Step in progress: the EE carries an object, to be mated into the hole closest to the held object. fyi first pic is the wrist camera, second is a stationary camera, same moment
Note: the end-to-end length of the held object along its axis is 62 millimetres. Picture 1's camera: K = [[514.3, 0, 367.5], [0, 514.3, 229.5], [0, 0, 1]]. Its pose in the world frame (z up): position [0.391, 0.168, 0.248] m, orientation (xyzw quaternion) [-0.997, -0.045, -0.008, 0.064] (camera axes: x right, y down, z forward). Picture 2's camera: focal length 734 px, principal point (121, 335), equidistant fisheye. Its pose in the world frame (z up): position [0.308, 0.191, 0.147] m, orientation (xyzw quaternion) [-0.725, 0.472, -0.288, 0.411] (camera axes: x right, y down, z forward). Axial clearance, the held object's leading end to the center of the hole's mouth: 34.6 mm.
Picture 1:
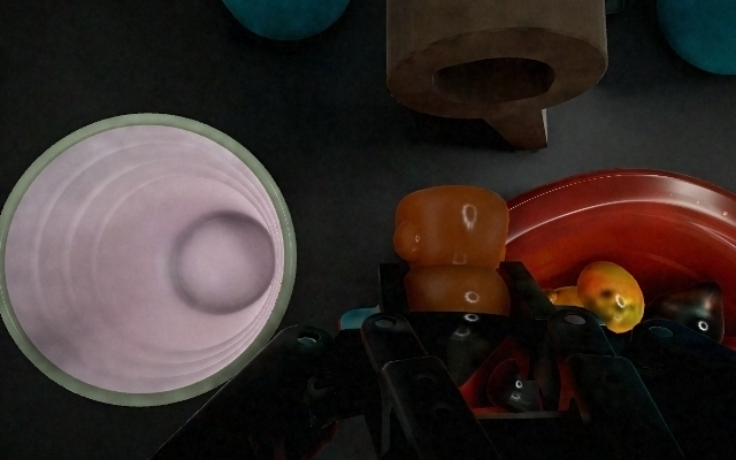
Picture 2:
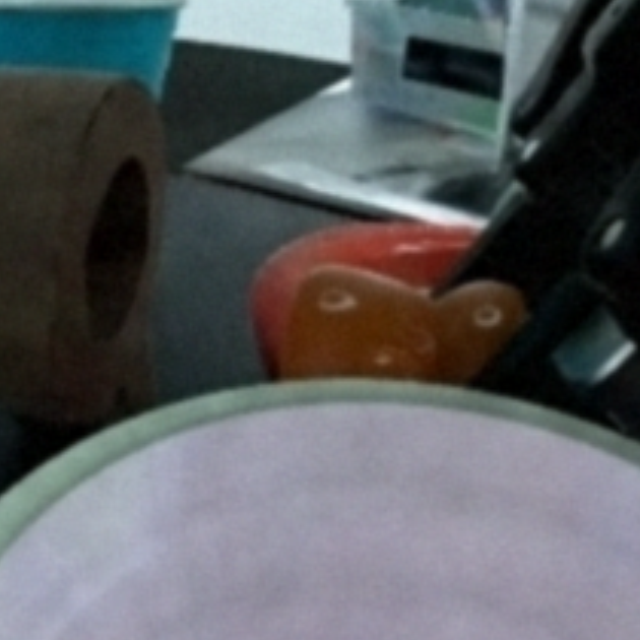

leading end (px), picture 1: (449, 195)
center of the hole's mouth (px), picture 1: (491, 83)
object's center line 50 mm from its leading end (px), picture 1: (452, 349)
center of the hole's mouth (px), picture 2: (120, 252)
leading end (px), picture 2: (284, 368)
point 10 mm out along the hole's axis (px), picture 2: (171, 260)
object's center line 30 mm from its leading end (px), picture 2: (453, 381)
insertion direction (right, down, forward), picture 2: [-0.95, -0.18, 0.25]
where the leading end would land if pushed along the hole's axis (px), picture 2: (98, 333)
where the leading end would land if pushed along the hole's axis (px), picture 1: (447, 96)
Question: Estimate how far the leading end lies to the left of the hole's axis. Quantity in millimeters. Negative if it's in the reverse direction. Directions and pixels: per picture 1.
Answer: +14.5
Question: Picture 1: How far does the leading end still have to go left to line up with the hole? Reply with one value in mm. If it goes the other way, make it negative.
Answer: -14.5
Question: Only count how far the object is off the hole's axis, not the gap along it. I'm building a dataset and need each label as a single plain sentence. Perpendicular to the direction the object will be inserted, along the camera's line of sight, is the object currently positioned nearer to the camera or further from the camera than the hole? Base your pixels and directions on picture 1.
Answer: It is positioned further from the camera.
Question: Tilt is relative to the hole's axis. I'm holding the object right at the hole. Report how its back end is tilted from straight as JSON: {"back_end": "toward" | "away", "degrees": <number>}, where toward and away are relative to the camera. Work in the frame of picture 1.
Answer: {"back_end": "toward", "degrees": 7}
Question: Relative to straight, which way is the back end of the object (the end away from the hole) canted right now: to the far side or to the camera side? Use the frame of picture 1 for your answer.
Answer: Camera side
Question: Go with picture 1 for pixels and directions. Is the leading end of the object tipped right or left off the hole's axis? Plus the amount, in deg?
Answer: left, 1°
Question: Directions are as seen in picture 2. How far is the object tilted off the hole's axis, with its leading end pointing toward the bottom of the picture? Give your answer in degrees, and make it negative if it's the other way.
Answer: +6
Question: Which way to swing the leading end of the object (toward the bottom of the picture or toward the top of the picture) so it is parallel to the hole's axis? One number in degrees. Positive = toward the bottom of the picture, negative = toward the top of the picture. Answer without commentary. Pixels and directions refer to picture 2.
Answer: -6
